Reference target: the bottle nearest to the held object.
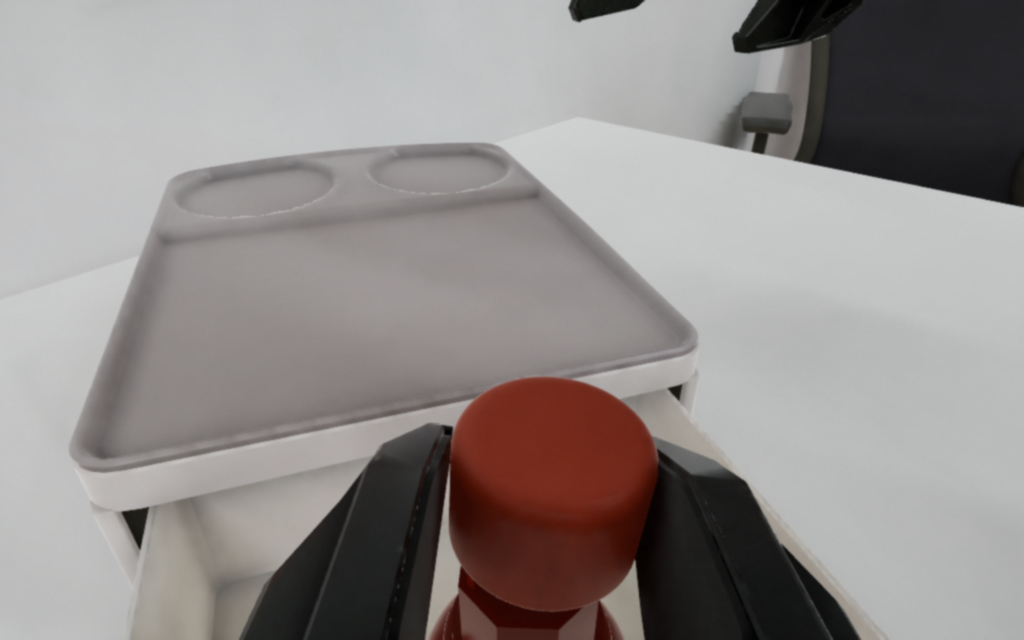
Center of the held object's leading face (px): [542, 525]
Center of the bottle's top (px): [529, 562]
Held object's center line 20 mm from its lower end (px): [556, 434]
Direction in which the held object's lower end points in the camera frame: [-0.07, 0.84, 0.54]
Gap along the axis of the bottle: 9.8 mm
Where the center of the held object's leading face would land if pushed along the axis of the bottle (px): [541, 564]
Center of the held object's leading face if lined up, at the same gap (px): [530, 524]
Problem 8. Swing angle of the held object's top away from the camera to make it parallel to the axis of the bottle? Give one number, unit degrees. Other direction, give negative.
0
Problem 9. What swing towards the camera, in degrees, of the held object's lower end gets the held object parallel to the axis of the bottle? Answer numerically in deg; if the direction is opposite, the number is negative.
0
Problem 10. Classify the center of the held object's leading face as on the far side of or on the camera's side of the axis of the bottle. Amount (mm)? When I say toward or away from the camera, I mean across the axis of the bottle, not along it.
Camera's side, 0.2 mm
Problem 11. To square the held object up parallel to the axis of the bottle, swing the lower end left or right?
Right
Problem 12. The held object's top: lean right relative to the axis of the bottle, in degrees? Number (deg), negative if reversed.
4
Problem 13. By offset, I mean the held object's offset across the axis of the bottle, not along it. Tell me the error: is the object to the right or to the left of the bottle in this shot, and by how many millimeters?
To the right, 2.0 millimeters
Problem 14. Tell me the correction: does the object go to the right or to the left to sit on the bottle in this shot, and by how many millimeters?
To the left, 2.0 millimeters
